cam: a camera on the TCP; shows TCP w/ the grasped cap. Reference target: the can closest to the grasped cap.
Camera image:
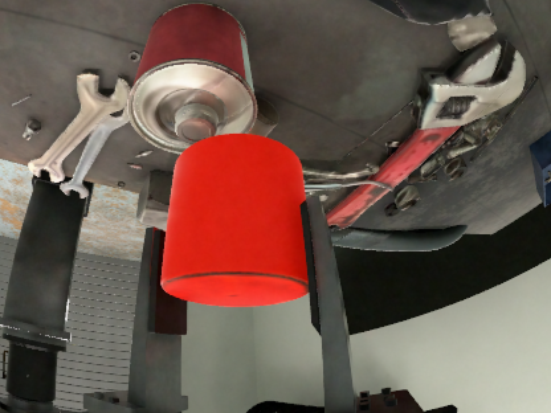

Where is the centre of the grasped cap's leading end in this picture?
(238, 177)
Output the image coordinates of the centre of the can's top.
(195, 131)
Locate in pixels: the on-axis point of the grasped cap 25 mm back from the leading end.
(237, 229)
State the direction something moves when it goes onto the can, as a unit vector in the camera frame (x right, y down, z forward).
[-0.03, -0.83, 0.56]
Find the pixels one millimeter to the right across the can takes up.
1.9
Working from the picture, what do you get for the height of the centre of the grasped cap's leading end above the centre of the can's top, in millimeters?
32
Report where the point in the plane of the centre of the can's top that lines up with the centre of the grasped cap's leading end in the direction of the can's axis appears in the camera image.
(234, 124)
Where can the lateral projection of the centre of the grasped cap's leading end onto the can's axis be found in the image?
(193, 184)
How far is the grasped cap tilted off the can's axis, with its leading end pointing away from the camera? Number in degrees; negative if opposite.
0
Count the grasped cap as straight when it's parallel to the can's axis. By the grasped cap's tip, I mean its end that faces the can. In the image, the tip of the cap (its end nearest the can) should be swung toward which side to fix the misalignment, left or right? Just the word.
left
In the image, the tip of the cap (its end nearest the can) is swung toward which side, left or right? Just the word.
right
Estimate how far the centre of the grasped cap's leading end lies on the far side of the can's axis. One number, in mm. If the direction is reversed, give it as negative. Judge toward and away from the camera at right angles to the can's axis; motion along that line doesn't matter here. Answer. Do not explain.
-5
